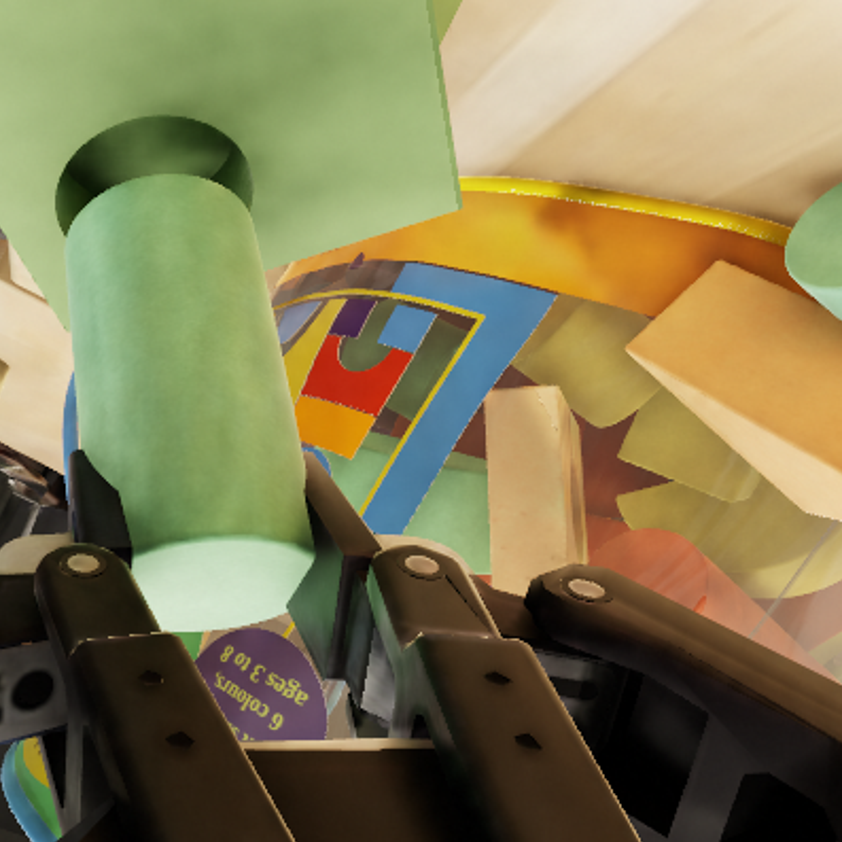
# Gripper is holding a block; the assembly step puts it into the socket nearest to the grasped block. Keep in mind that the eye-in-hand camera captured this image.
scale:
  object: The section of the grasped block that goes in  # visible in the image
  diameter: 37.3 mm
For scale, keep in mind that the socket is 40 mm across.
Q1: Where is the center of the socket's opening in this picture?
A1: x=153, y=201
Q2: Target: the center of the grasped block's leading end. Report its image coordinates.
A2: x=158, y=243
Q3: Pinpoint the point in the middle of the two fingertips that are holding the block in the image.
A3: x=186, y=497
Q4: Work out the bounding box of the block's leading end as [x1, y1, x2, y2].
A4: [64, 170, 253, 304]
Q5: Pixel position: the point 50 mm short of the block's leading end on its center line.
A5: x=186, y=462
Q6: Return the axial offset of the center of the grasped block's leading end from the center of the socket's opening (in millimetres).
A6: 11.7 mm
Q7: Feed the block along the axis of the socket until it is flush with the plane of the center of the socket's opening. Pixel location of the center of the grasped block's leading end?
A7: x=153, y=204
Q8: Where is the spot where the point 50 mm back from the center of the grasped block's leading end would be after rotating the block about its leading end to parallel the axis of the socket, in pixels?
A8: x=179, y=447
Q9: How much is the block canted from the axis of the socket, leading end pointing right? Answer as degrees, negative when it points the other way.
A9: -1
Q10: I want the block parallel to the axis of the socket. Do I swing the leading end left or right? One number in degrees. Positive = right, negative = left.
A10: 1
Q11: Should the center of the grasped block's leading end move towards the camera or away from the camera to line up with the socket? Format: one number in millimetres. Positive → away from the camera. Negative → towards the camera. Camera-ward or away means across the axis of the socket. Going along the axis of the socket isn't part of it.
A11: -0.7
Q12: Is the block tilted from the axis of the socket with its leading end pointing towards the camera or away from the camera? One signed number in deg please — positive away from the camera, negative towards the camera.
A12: -6
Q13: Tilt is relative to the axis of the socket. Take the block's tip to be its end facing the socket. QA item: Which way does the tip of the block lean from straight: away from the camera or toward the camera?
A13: The tip leans 6° toward the camera.
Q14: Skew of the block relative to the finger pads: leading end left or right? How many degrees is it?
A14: left, 1 degree
